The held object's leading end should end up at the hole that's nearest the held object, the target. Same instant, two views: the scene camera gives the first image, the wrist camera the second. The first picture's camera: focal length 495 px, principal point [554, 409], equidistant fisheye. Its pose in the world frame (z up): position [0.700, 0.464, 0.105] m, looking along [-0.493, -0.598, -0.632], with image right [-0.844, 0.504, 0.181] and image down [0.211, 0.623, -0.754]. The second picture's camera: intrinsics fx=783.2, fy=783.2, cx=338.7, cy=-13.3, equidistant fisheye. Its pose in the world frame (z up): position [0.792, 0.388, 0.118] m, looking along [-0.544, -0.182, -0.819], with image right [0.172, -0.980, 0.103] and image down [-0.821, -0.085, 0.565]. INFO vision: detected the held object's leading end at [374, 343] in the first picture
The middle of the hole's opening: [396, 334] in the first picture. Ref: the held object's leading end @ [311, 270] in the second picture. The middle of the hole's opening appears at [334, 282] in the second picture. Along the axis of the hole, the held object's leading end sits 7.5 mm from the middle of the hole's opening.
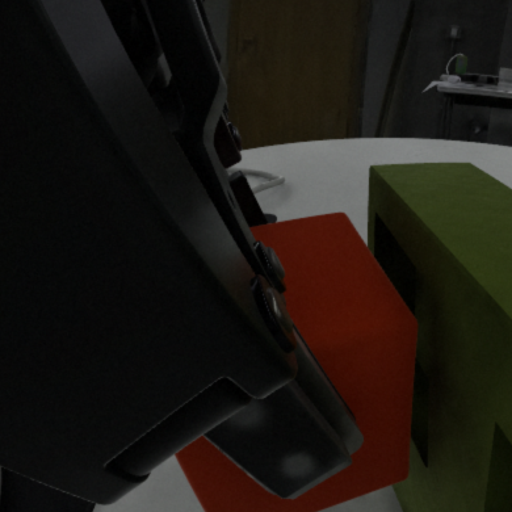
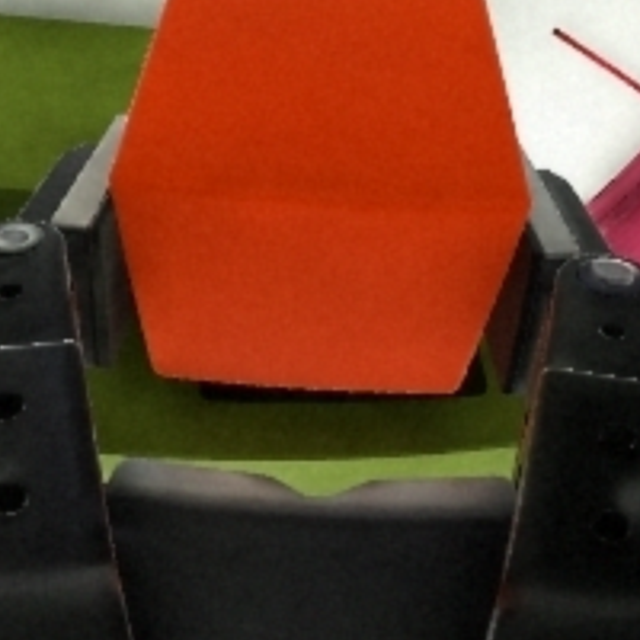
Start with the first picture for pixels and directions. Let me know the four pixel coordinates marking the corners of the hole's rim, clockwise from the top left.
[375, 210], [433, 291], [427, 471], [376, 360]
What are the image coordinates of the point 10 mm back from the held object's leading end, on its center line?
[335, 353]
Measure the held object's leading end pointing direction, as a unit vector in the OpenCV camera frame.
[0.79, -0.28, 0.55]
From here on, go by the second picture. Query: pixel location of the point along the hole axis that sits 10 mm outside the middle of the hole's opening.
[344, 252]
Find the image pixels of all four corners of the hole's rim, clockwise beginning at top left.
[201, 177], [437, 186], [490, 394], [198, 401]
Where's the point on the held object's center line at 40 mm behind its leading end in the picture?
[323, 109]
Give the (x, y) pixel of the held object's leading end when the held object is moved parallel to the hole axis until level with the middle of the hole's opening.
[305, 292]
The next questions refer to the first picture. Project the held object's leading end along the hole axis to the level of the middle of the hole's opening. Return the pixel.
[403, 338]
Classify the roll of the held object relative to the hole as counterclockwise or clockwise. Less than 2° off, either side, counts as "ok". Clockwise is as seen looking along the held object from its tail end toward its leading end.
Clockwise
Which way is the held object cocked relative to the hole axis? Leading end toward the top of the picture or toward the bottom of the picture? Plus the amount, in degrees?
Up, 3.4°
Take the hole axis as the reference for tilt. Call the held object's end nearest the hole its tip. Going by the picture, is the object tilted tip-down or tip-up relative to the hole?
tip-up
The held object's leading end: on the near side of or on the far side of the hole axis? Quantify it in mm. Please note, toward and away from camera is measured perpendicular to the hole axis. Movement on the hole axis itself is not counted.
Near side, 6 mm
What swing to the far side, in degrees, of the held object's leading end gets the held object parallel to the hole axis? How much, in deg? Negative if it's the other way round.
-4.9
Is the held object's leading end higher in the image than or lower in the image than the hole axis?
Lower
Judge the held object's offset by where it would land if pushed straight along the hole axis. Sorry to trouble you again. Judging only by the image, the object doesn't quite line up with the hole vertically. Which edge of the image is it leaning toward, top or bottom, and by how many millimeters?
Bottom, 1 mm
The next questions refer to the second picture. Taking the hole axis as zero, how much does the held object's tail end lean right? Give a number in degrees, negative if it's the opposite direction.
-5.7
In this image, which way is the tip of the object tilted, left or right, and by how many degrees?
Right, 5.7 degrees
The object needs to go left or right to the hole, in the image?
Right
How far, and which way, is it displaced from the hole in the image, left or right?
5 mm left
